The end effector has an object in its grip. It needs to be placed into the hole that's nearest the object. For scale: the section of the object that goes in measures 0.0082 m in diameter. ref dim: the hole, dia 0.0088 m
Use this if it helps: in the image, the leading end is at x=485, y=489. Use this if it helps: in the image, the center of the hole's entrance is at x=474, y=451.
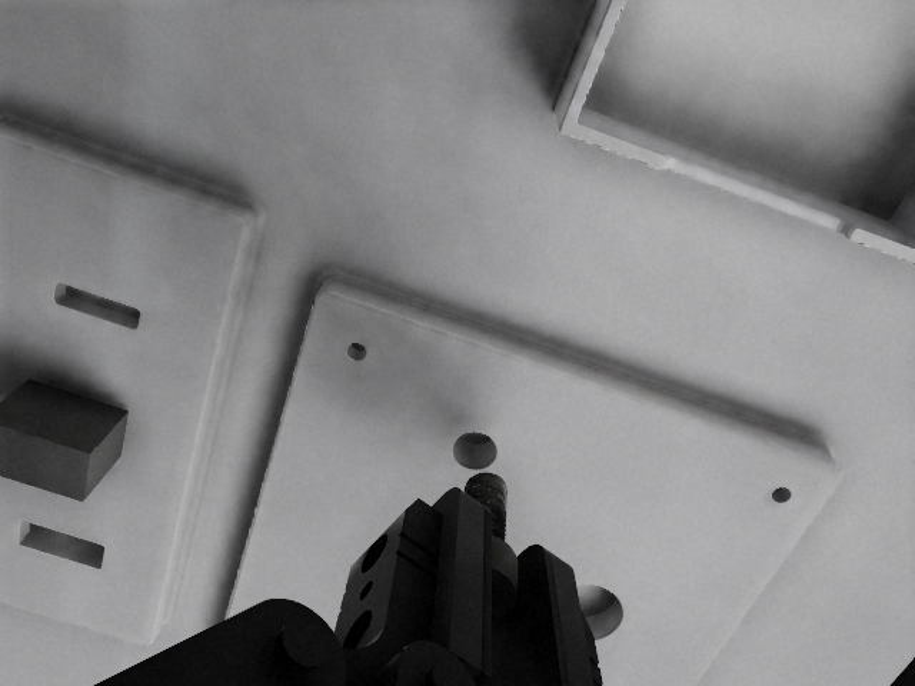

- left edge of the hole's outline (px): x=452, y=449
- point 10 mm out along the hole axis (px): x=471, y=480
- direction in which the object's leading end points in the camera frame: [0.08, -0.44, 0.90]
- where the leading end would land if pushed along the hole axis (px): x=488, y=458
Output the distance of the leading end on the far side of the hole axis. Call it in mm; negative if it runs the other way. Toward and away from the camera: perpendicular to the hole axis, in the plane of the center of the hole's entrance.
+1
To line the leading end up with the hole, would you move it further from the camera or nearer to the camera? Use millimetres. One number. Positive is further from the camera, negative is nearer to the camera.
-1
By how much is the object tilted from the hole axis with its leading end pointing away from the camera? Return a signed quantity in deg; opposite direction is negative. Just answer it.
0
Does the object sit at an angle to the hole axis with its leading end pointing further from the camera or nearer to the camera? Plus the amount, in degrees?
0°
